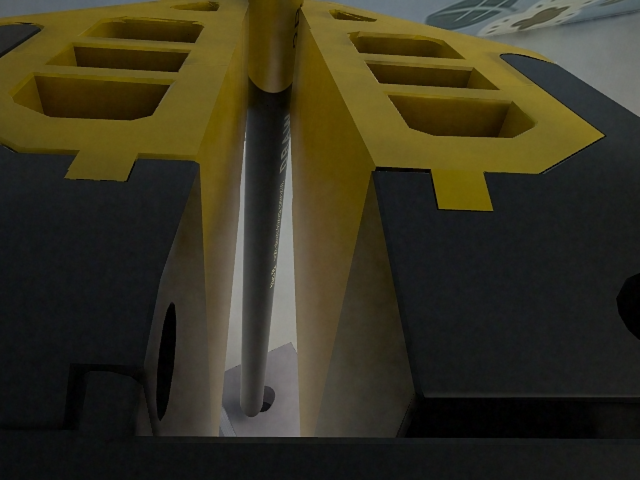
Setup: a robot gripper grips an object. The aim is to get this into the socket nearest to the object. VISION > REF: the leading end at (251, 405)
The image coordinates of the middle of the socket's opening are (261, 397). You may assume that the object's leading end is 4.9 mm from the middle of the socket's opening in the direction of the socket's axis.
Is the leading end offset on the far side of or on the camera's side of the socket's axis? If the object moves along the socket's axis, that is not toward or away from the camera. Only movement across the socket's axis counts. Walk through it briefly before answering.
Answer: Leading end at (251, 405), socket at (261, 397)
Gap along the axis ≈ 4.9 mm
Pushed straight in, it lands at (251, 410)
Its miss has a component of 13.0 px towards the camera
Scale that way ≈ 2.92 px/mm
Offset = 13.0 / 2.92 = 4.5 mm
Final answer: camera's side
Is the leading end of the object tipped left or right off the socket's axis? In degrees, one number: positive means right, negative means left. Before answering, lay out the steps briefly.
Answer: Leading end at (251, 405)
50 mm back along its center line: (255, 344)
If it were straight, that would be at (253, 345)
The difference has a component of 1.4 px right
At about 3.78 px/mm, that's 1.4 / 3.78 = 0.4 mm
Its back end leans asin(0.4 / 50) = 0° that way
Final answer: 0
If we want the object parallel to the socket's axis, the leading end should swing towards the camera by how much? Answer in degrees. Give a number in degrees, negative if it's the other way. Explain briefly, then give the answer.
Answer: If it were straight, the object would be seen about 18° from end-on
It's seen about 18° from end-on
Its back end leans 18 - 18 = 0°
Final answer: 0
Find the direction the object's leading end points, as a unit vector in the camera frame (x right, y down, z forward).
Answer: [-0.10, 0.53, 0.84]
